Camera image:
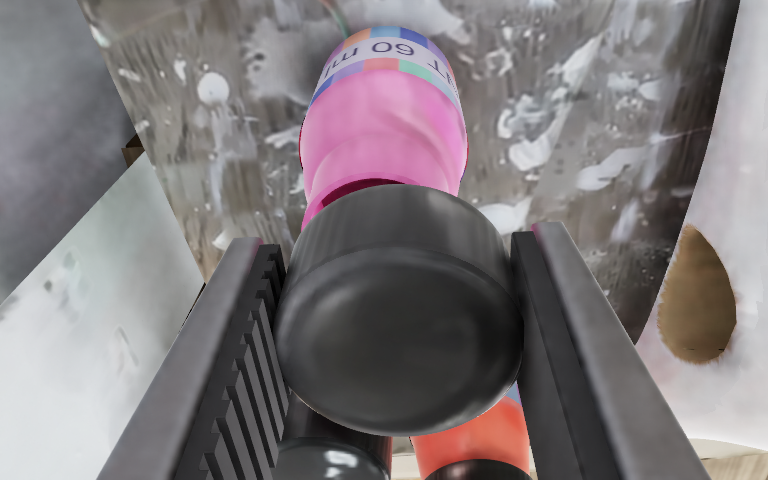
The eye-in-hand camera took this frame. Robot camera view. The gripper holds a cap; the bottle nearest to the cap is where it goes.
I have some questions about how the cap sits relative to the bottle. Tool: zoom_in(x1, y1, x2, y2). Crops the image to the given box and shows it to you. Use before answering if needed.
zoom_in(250, 120, 560, 430)
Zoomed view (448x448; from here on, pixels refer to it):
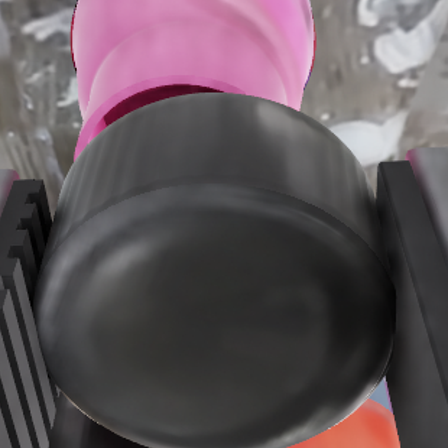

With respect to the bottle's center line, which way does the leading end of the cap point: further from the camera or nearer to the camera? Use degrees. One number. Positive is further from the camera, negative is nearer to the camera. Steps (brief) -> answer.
Leading end at (216,232)
10 mm back along its center line: (215,291)
If it were straight, that would be at (215,292)
The difference has a component of 0.6 px nearer to the camera
At about 7.48 px/mm, that's 0.6 / 7.48 = 0.1 mm
Its back end leans asin(0.1 / 10) = 1° that way, so its leading end points further from the camera
Answer: +1

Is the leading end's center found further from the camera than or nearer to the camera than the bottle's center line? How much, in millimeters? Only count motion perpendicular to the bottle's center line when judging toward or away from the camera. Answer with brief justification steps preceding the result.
Leading end at (216,232), bottle at (183,174)
Gap along the axis ≈ 14.3 mm
Pushed straight on, it lands at (217,163)
Its miss has a component of 11.9 px nearer to the camera
Scale that way ≈ 6.64 px/mm
Offset = 11.9 / 6.64 = 1.8 mm
Answer: nearer, 1.8 mm

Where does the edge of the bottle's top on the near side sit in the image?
(186,73)

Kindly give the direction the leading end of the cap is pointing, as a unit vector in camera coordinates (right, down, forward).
[0.03, -0.54, 0.84]

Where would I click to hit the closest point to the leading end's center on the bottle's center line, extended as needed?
(178,243)
